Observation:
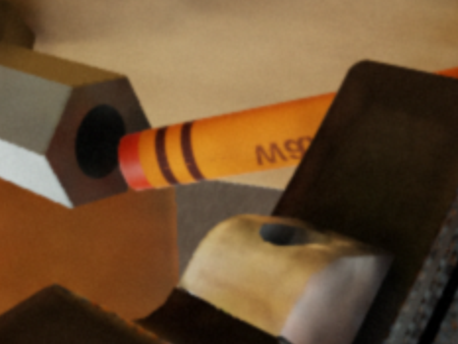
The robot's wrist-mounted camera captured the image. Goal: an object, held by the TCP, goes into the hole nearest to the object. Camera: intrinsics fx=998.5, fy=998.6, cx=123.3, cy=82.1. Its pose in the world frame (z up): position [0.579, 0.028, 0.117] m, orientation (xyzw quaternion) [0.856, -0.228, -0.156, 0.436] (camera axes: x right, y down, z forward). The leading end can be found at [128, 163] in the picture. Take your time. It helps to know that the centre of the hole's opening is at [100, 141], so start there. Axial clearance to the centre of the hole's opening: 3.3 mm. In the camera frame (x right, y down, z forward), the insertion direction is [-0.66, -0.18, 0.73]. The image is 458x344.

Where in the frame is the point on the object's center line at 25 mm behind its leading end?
[271, 137]
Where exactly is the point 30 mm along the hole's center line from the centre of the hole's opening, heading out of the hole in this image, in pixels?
[246, 193]
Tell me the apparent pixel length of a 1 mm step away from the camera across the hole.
4.7
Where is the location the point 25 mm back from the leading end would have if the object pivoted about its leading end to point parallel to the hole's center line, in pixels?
[250, 207]
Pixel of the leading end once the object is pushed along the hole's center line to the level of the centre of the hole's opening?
[114, 158]
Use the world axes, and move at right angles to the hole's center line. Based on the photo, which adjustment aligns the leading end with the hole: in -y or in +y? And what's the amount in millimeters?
+y, 4.3 mm
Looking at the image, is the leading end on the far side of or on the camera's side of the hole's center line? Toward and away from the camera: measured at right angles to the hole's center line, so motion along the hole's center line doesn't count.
far side
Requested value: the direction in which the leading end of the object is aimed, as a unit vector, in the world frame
[-0.99, -0.06, -0.12]
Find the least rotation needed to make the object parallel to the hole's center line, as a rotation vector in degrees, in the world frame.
[2, -25, 0]
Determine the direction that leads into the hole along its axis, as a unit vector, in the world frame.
[-0.85, -0.05, -0.52]
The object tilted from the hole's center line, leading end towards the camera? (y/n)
yes
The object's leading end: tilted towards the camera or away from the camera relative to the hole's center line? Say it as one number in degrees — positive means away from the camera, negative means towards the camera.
-6
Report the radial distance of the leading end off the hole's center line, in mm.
4.3 mm
